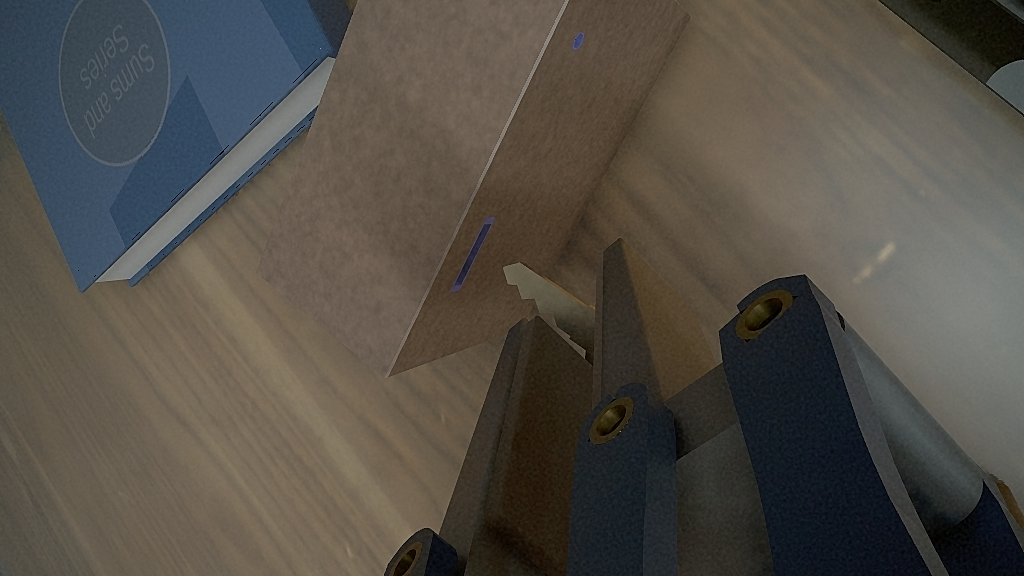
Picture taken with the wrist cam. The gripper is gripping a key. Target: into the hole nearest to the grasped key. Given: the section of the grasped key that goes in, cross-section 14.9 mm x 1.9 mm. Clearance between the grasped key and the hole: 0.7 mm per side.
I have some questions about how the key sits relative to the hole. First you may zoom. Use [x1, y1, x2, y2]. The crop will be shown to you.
[410, 160, 620, 370]
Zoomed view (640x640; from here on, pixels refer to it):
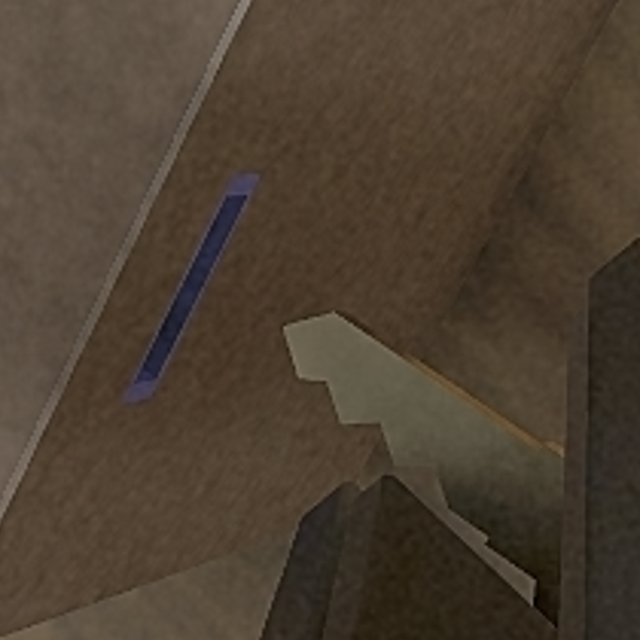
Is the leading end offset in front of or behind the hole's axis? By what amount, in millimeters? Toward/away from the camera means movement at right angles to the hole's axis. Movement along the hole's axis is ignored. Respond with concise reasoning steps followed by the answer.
Leading end at x=290, y=323, hole at x=190, y=290
Gap along the axis ≈ 9.5 mm
Pushed straight in, it lands at x=189, y=255
Its miss has a component of 20.5 px toward the viewer
Scale that way ≈ 5.52 px/mm
Offset = 20.5 / 5.52 = 3.7 mm
Answer: in front, 3.7 mm
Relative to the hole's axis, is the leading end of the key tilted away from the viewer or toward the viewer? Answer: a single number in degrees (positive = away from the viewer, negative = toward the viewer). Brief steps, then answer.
If it were straight, the key would be seen about 69° from end-on
It's seen about 67° from end-on
Its back end leans 69 - 67 = 2° toward the viewer, so its leading end points away from the viewer
Answer: +2
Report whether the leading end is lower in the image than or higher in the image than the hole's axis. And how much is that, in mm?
higher, 2.1 mm
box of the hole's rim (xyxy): [133, 195, 248, 383]
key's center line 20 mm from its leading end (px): x=509, y=482
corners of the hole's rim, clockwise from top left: x=226, y=196, x=248, y=195, x=156, y=379, x=133, y=383
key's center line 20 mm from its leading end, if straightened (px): x=515, y=478
